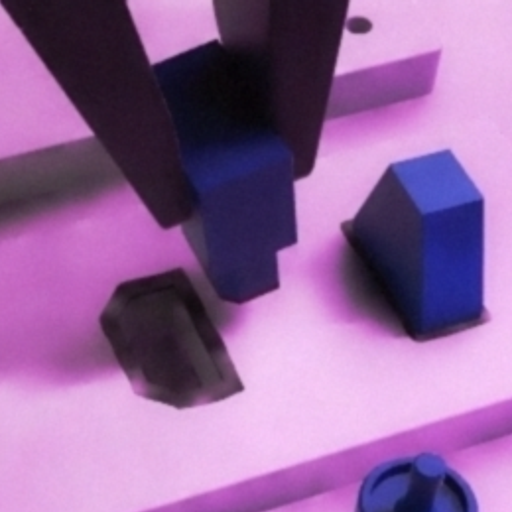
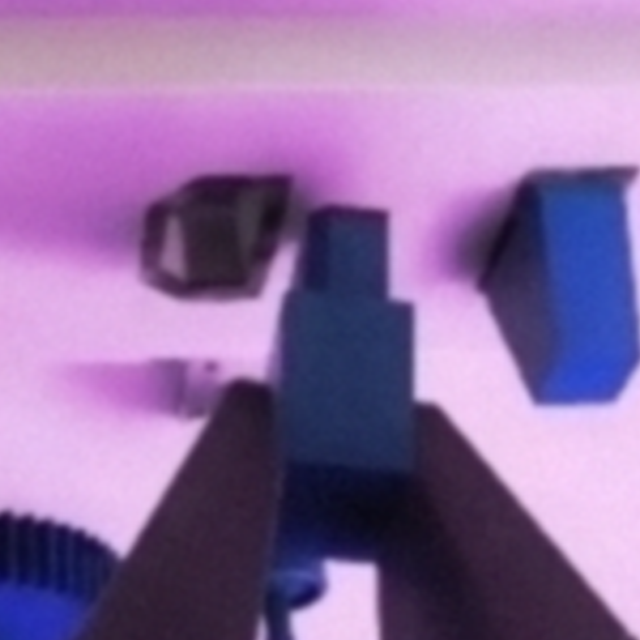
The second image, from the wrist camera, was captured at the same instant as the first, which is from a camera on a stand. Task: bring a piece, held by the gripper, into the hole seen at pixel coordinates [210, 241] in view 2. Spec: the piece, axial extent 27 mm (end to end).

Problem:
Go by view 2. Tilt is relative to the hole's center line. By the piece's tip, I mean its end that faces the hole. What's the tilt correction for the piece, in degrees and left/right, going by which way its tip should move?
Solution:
10° left

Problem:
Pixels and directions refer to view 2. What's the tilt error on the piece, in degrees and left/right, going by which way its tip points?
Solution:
10° right

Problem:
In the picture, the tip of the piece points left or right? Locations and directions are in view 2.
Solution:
right

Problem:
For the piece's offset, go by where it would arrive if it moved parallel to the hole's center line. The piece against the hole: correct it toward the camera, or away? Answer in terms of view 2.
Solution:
away

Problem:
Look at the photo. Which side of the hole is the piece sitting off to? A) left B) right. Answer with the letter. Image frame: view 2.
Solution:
B
